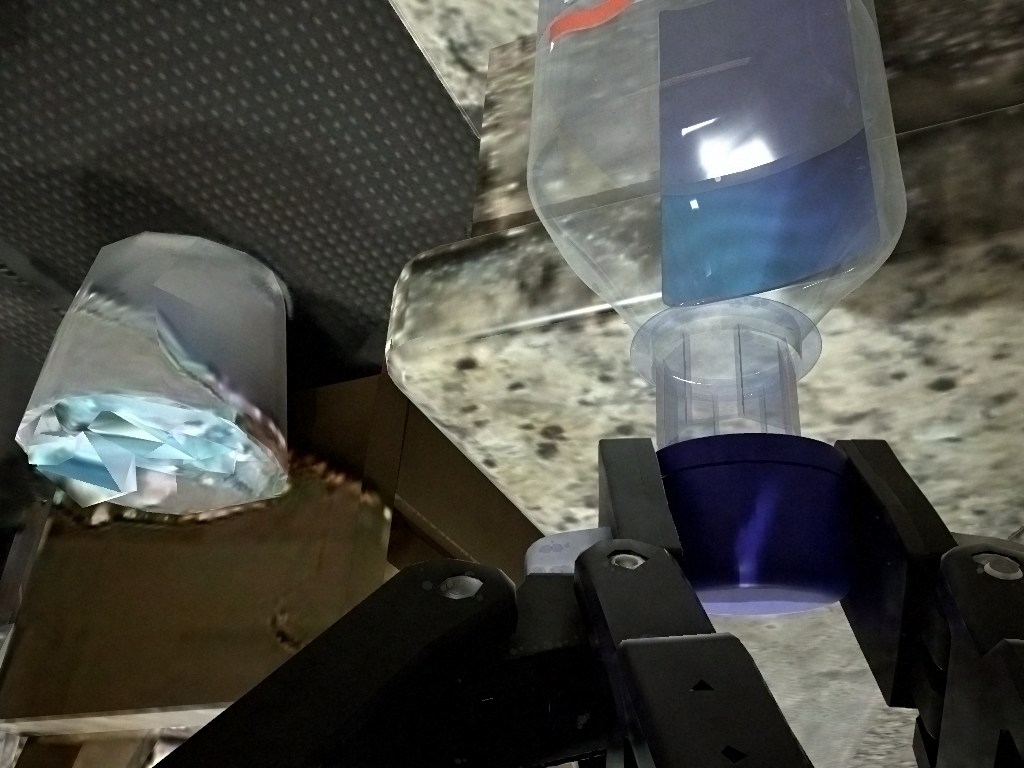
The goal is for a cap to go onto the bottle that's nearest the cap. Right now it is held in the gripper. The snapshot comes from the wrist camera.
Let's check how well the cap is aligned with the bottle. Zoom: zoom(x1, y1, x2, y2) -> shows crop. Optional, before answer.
zoom(514, 210, 1024, 720)
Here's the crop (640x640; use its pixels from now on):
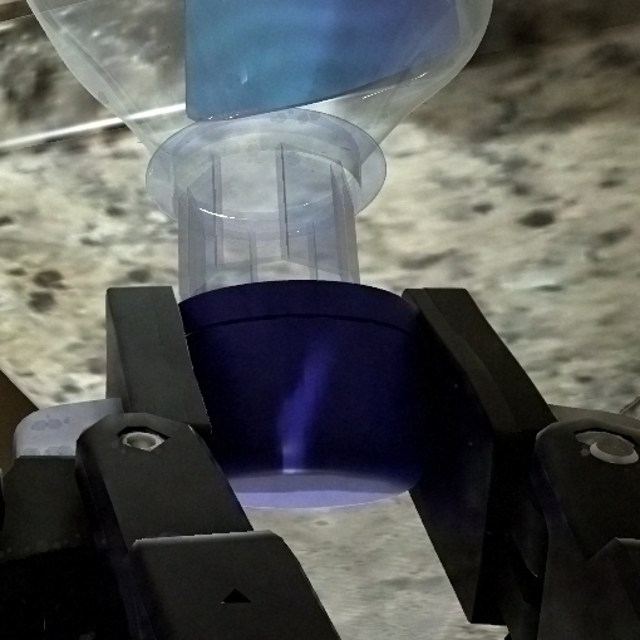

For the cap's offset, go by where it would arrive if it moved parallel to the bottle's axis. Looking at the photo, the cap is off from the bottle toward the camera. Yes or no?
Yes

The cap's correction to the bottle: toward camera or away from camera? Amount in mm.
Away from camera, 14.3 mm.

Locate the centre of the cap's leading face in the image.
(287,318)

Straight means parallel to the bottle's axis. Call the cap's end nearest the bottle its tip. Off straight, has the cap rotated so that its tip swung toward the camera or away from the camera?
Toward the camera

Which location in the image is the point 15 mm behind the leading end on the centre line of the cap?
(293,443)

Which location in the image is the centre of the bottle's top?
(270,299)

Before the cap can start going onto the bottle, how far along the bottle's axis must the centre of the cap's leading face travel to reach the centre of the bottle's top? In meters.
0.0102 m

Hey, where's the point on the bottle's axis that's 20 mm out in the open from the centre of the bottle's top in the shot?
(277,442)

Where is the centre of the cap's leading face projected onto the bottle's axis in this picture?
(273,370)

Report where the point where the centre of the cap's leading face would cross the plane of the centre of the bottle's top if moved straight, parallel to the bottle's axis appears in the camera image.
(283,244)

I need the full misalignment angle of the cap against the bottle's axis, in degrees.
10
